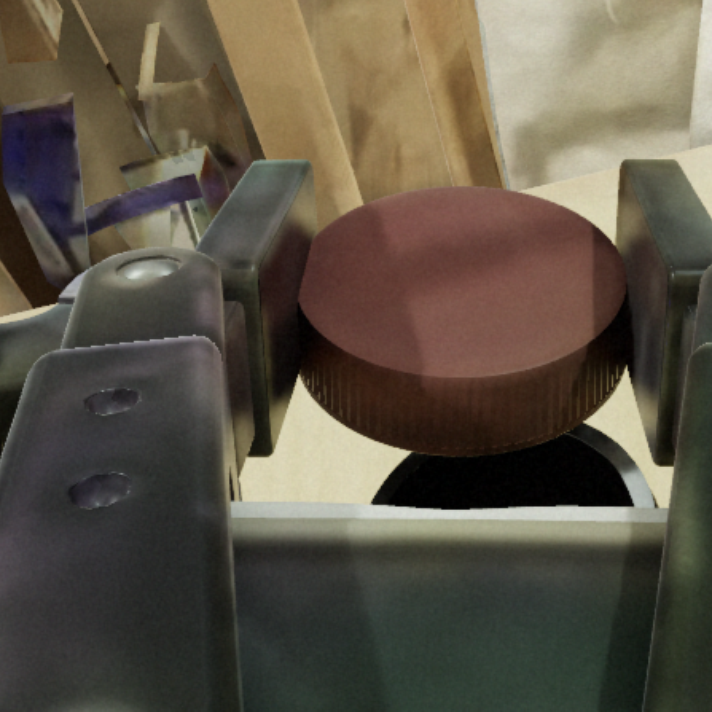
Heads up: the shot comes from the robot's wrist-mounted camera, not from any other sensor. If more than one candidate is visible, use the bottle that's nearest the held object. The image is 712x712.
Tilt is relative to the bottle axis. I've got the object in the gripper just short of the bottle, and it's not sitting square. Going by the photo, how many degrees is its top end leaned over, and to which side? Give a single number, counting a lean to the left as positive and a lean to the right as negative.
-14°
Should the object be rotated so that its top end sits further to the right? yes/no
no
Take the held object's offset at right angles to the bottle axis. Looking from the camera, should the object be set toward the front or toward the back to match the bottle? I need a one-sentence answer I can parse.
It should be set toward the front.
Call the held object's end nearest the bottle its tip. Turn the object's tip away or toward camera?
away
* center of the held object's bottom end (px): (461, 338)
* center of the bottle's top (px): (501, 527)
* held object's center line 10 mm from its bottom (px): (460, 273)
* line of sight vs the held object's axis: 51 degrees
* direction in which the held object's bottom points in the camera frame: [0.01, 0.83, 0.56]
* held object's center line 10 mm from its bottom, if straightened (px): (441, 279)
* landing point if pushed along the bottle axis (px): (477, 385)
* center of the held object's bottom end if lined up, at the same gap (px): (483, 479)
